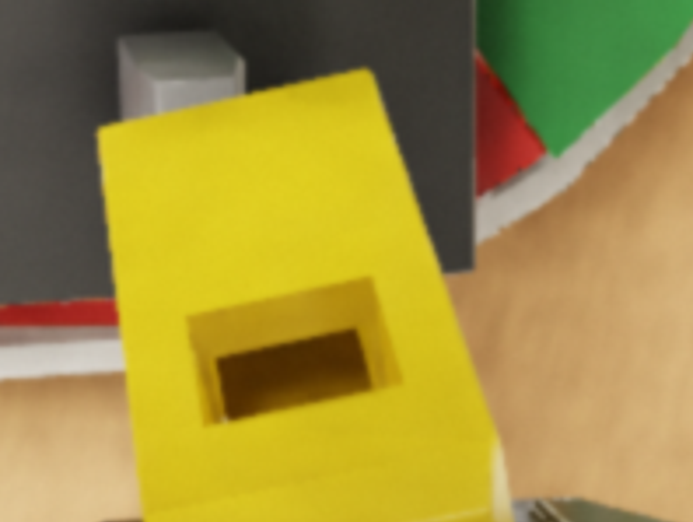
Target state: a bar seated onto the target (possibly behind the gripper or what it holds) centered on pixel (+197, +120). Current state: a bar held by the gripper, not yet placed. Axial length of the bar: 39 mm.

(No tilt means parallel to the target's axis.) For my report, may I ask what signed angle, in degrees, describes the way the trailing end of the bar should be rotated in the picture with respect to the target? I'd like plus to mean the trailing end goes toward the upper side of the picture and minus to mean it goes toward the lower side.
+13°
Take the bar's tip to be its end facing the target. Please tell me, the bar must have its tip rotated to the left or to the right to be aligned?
To the left.
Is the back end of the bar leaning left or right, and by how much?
Left, 3°
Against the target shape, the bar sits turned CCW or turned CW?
CCW
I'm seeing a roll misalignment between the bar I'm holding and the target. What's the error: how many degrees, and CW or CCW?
11° CCW
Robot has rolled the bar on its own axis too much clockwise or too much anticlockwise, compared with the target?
anticlockwise
